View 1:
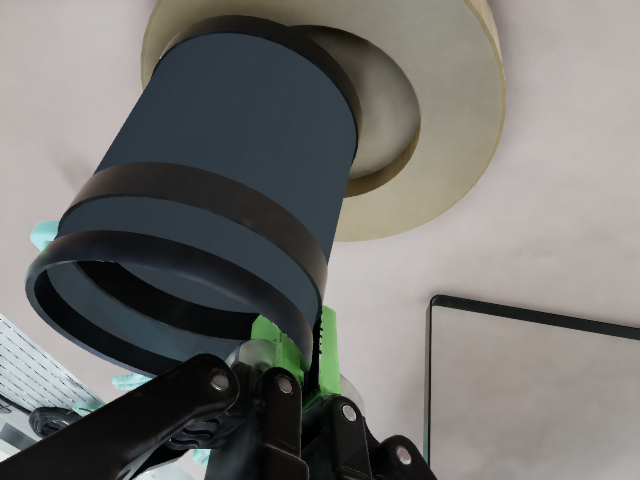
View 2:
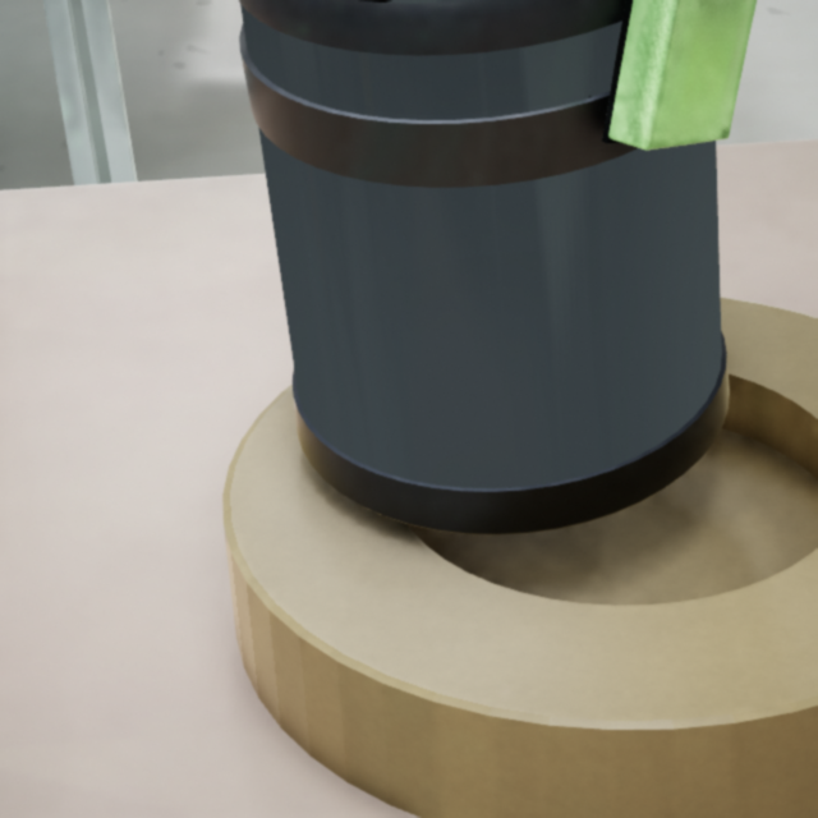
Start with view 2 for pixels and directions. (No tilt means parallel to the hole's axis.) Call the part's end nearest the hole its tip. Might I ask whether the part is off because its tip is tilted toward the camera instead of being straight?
No
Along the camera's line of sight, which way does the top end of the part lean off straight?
Toward the camera
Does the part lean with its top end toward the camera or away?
toward
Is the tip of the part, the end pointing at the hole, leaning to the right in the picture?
Yes
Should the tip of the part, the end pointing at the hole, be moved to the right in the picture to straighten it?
No
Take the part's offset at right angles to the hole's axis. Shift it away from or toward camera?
Toward
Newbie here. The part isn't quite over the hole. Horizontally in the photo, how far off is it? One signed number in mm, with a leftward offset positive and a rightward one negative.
+20 mm
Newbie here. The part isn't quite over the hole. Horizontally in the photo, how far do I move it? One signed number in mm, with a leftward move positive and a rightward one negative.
-20 mm
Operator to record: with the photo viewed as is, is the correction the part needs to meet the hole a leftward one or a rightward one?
Rightward
